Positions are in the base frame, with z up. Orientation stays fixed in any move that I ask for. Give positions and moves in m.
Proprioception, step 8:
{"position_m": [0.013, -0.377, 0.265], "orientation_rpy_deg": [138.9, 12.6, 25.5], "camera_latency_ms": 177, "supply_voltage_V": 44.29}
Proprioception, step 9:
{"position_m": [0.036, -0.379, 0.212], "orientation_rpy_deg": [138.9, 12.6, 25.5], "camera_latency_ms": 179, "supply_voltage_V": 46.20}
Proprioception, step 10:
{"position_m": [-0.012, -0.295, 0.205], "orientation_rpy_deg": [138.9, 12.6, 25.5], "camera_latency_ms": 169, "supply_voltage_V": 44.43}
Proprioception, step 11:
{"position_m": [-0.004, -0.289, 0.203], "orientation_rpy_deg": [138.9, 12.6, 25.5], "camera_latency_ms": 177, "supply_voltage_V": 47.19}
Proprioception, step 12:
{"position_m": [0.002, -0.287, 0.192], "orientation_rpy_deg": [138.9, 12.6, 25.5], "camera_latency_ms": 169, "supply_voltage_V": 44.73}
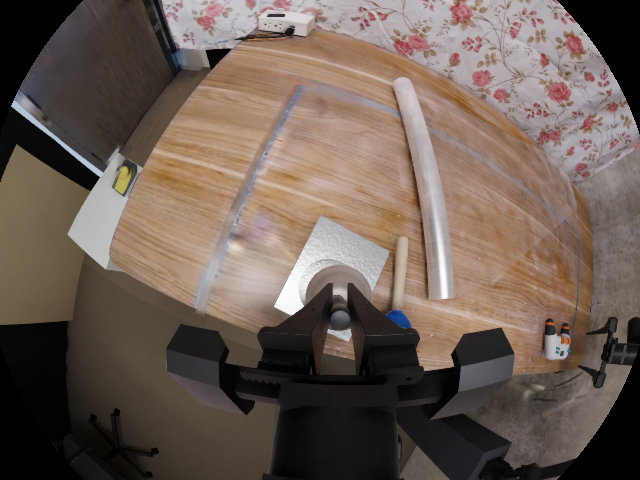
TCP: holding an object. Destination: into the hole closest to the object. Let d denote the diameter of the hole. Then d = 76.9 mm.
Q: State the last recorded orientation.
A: [138.9, 12.6, 25.5]
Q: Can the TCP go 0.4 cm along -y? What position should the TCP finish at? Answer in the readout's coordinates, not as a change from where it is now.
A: [0.002, -0.291, 0.192]
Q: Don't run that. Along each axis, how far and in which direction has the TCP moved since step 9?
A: [-0.034, 0.092, -0.020]
